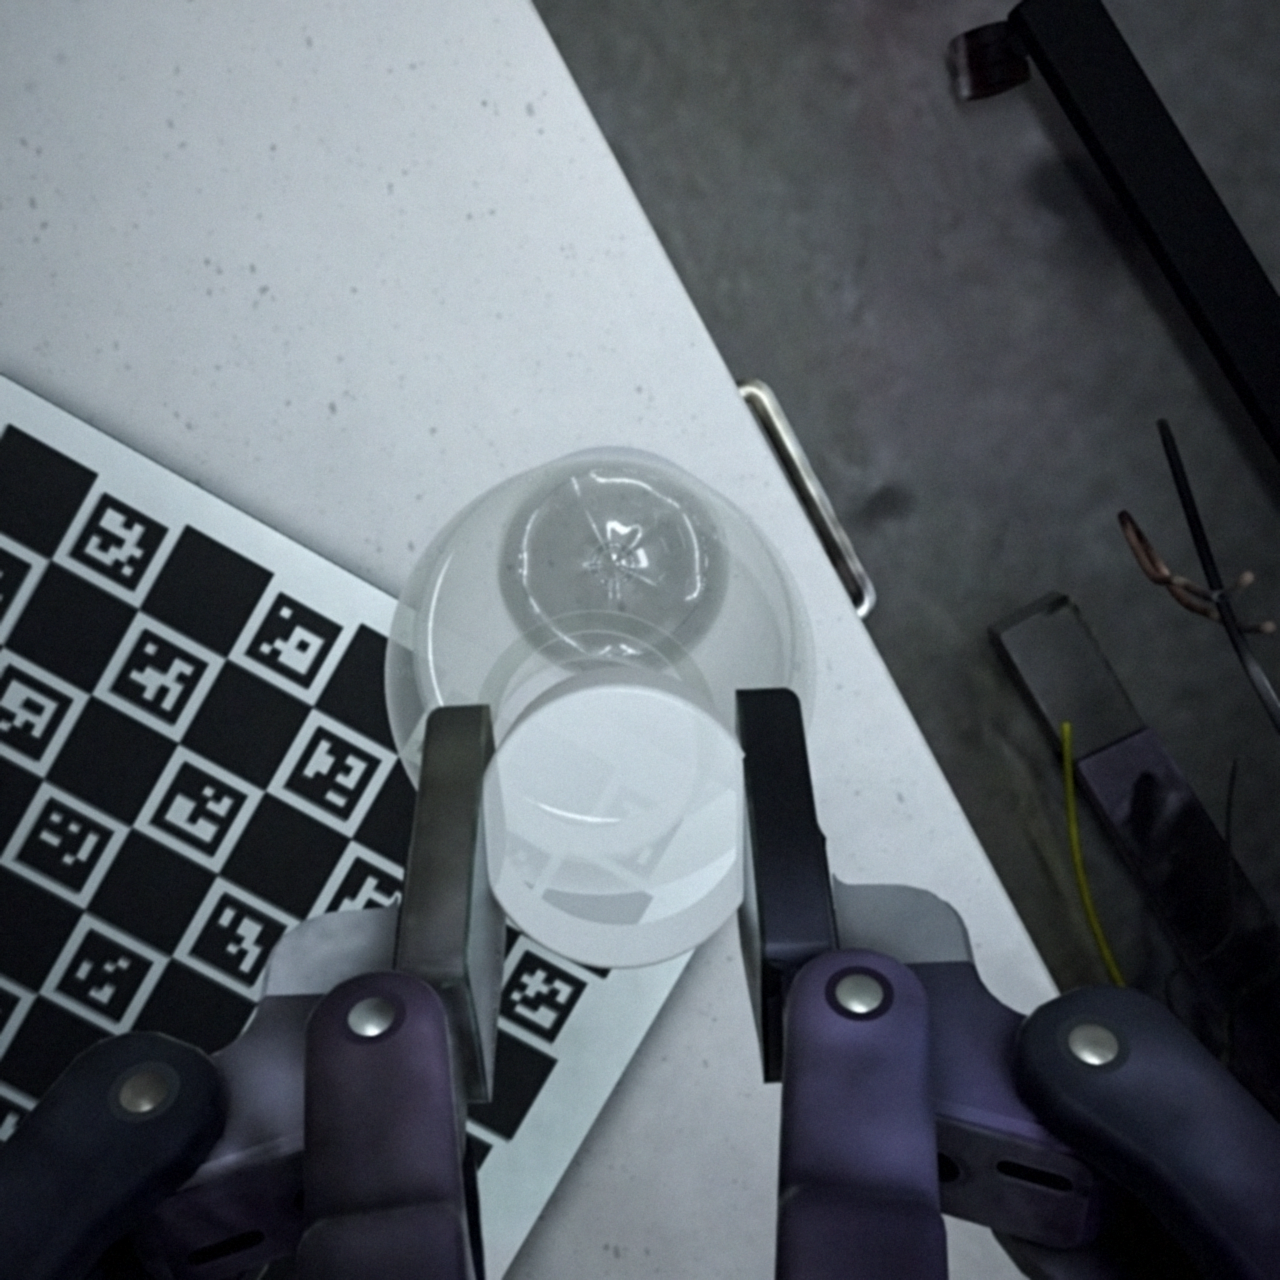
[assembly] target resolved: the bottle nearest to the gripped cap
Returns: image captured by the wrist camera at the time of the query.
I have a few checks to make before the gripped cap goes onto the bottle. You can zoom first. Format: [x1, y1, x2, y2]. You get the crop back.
[320, 520, 870, 1070]
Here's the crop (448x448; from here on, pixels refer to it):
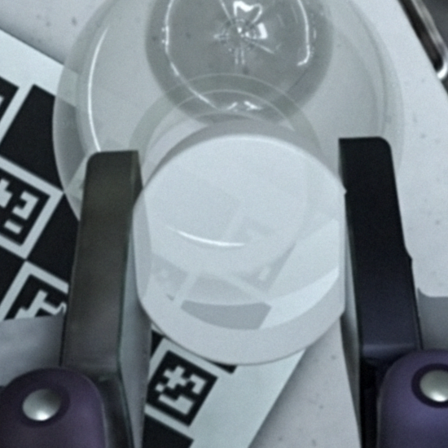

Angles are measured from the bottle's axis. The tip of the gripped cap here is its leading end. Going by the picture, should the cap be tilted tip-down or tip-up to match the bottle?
tip-up

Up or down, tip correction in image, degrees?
Up 3.0°

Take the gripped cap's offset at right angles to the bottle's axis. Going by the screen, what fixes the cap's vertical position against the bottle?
Bring it higher

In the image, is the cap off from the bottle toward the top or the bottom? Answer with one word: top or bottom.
bottom

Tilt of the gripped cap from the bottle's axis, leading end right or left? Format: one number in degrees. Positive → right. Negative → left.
0.4

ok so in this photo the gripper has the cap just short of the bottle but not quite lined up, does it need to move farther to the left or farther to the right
farther to the left

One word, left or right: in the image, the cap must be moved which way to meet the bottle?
left

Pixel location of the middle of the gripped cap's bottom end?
[245, 225]

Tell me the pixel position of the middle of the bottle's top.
[224, 174]

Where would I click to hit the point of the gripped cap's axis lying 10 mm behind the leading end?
[244, 239]

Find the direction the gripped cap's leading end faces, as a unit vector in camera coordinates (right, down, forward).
[0.00, -0.08, 1.00]

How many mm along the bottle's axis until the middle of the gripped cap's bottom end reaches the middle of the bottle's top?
Unclear when looking along the axis: roughly 26 to 48 mm. A side view would settle it.

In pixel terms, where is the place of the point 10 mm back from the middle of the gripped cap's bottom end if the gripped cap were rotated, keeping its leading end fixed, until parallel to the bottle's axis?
[244, 243]

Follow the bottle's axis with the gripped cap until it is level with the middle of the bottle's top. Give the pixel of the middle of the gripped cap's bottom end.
[245, 178]

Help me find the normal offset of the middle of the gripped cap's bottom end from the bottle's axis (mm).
4 mm
